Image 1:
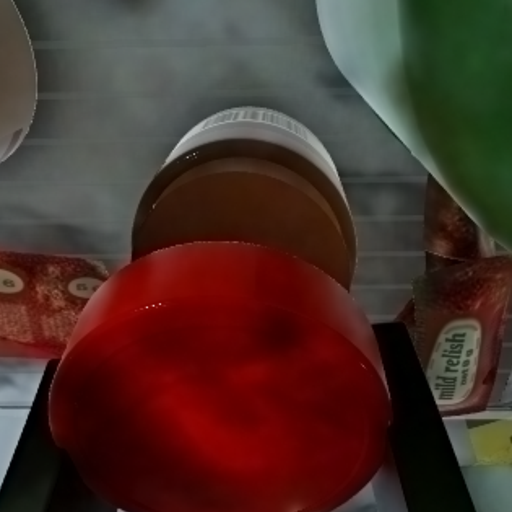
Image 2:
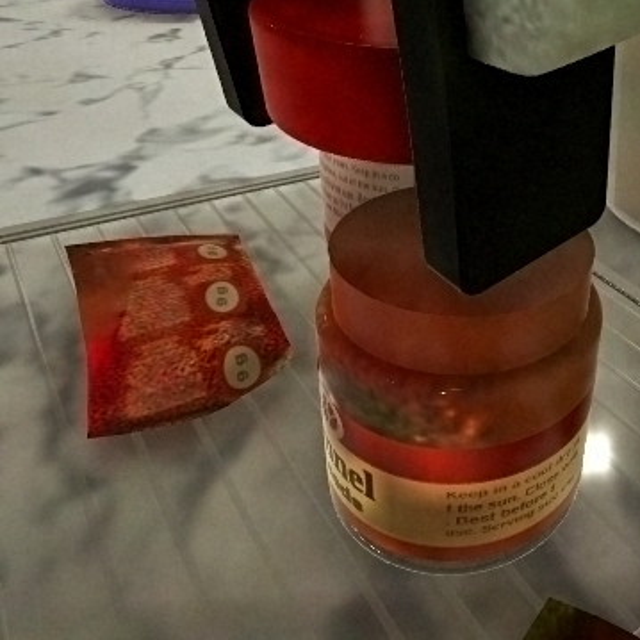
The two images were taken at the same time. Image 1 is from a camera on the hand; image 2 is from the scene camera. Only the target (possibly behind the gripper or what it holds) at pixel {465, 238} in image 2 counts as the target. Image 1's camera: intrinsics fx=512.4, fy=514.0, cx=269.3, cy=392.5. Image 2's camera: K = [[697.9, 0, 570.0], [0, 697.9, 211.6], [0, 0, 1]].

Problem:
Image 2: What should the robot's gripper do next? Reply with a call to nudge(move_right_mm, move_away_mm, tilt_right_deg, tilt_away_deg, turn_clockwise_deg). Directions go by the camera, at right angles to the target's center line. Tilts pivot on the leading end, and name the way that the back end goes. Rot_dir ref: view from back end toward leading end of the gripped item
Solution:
nudge(3.3, 1.6, 4, 4, 0)
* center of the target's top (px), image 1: (240, 287)
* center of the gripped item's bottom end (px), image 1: (228, 380)
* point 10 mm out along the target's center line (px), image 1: (236, 313)
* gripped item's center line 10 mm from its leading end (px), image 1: (224, 430)
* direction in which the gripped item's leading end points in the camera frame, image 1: [0.00, -0.68, 0.74]
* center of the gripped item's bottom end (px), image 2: (445, 88)
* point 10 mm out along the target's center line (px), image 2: (467, 179)
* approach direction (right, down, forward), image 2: [-0.09, 0.88, 0.46]
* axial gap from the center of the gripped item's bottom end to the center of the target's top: 24.0 mm
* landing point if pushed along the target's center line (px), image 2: (443, 243)
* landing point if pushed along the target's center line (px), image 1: (239, 305)
